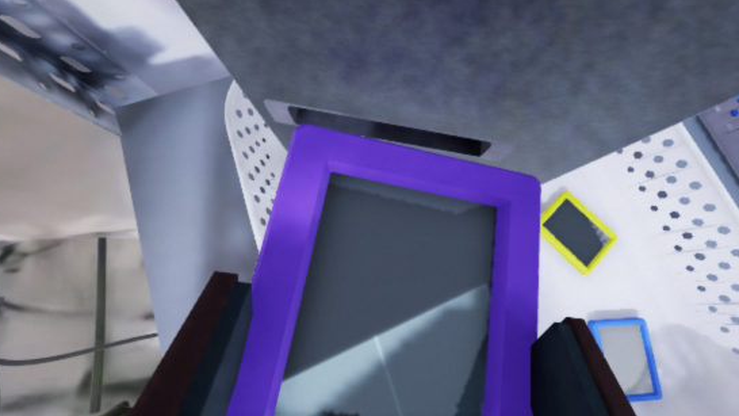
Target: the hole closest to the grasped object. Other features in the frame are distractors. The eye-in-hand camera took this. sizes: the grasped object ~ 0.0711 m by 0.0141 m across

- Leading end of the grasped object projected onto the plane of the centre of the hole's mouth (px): (426, 110)
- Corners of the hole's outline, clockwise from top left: (284, 104), (494, 142), (479, 157), (294, 123)
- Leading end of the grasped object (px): (419, 156)
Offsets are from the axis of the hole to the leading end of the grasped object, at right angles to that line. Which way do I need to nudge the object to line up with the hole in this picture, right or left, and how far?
Left, 11 mm
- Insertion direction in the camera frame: [0.16, -0.95, 0.26]
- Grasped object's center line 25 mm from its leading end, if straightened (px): (406, 242)
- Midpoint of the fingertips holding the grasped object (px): (401, 297)
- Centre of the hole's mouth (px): (389, 132)
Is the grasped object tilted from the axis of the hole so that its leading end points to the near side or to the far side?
Far side
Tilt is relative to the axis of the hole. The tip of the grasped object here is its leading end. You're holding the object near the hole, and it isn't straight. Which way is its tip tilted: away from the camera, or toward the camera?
away
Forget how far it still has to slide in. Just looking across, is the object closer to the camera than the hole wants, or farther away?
closer
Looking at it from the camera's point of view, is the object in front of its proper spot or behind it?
front
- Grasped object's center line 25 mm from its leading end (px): (407, 242)
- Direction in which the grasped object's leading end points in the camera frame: [0.16, -0.94, 0.31]
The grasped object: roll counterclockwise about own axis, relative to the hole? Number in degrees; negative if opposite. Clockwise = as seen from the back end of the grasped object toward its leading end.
-7
